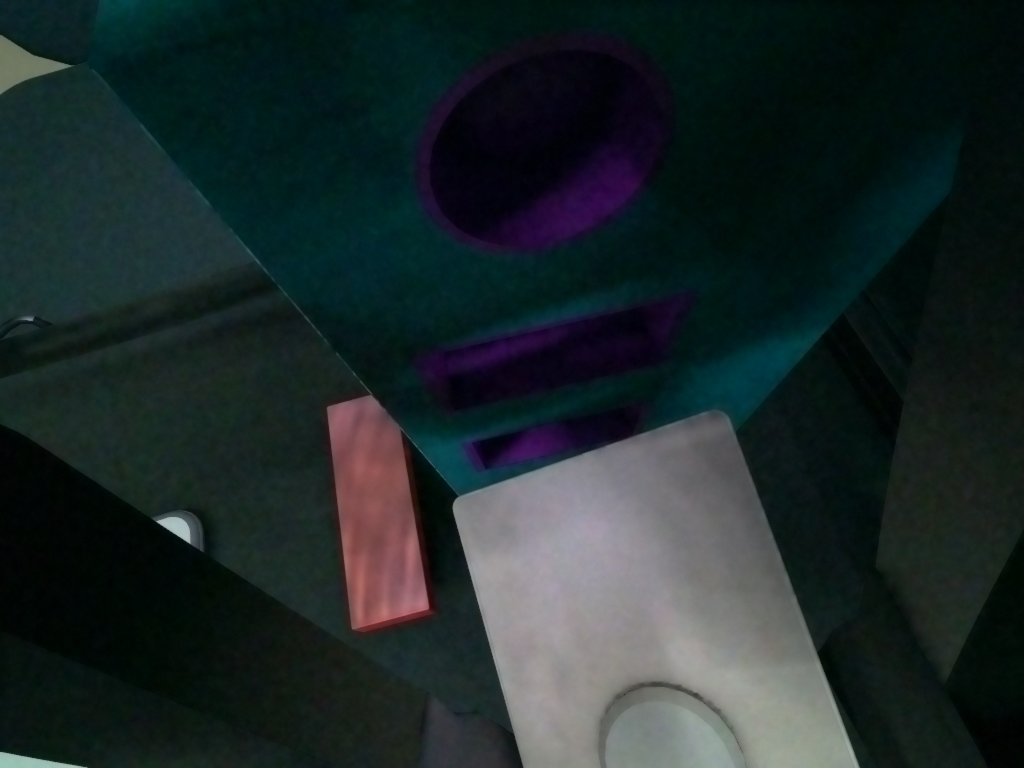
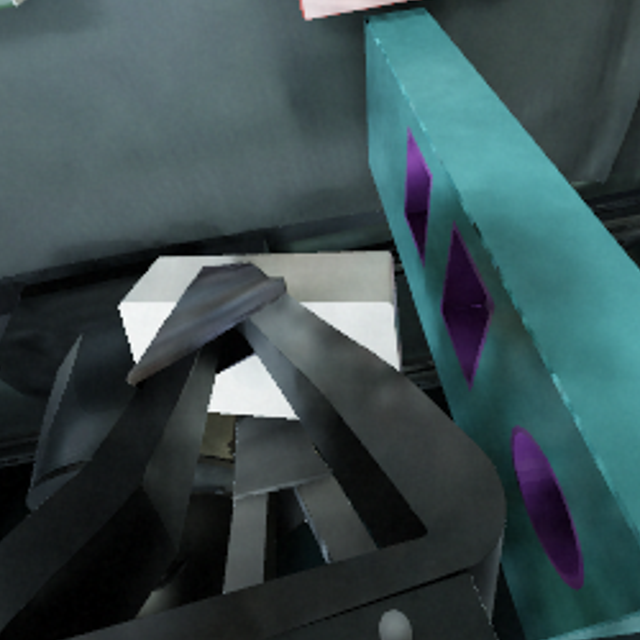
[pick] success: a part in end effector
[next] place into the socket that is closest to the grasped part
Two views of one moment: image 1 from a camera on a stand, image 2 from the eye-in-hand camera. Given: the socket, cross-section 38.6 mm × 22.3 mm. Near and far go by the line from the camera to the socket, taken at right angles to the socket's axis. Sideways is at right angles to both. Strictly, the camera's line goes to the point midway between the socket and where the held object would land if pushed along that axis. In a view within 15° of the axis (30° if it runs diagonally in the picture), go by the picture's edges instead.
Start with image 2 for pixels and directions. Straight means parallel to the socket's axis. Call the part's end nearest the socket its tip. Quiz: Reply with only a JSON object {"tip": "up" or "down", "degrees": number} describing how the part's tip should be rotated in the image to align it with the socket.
{"tip": "up", "degrees": 10}
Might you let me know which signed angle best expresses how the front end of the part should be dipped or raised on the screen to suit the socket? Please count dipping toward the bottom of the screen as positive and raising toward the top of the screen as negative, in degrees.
-10°
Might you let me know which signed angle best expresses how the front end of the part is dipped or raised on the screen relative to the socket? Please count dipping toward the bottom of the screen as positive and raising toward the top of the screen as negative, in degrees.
+10°
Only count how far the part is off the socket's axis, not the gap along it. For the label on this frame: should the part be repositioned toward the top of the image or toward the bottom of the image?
Top
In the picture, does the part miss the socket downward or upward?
It misses downward in the picture.
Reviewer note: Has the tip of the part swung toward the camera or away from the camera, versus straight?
The tip has swung 9° toward the camera.
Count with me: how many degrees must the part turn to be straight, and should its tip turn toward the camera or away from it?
9 degrees, away from the camera.
